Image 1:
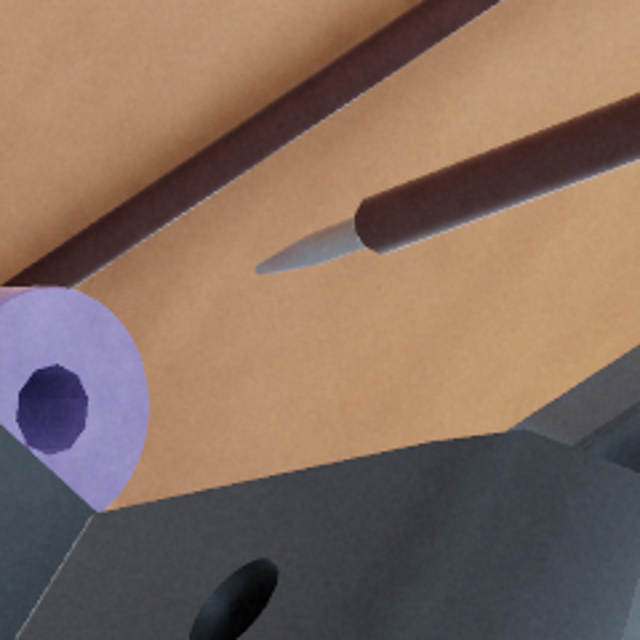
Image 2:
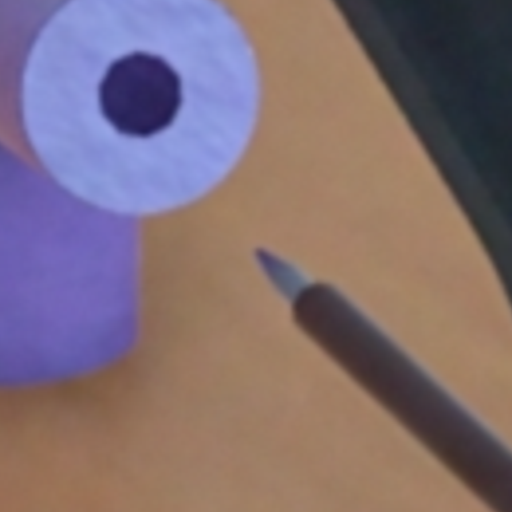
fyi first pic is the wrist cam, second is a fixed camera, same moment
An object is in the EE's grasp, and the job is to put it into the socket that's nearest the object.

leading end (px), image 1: [254, 271]
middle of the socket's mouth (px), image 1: [52, 409]
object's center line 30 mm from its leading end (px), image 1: [579, 149]
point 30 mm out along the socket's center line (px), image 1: [339, 410]
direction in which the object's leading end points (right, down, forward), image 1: [-0.73, 0.33, 0.59]
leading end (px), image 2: [256, 251]
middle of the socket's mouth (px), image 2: [140, 94]
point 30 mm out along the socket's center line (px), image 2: [230, 153]
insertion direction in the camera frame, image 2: [-0.30, -0.16, 0.94]
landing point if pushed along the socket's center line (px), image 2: [203, 213]
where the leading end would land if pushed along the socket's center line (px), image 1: [93, 278]

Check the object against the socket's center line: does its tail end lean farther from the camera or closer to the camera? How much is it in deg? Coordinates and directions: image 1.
farther, 3°

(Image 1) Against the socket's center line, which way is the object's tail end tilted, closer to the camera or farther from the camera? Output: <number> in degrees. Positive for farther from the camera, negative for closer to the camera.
3

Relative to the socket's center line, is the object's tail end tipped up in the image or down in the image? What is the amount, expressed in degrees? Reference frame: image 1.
up, 13°

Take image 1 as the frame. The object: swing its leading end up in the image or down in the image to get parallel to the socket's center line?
up

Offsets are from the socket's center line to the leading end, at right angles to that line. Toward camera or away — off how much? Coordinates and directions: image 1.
3.5 mm away from the camera.

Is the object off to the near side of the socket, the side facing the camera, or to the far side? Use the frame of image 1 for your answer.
far
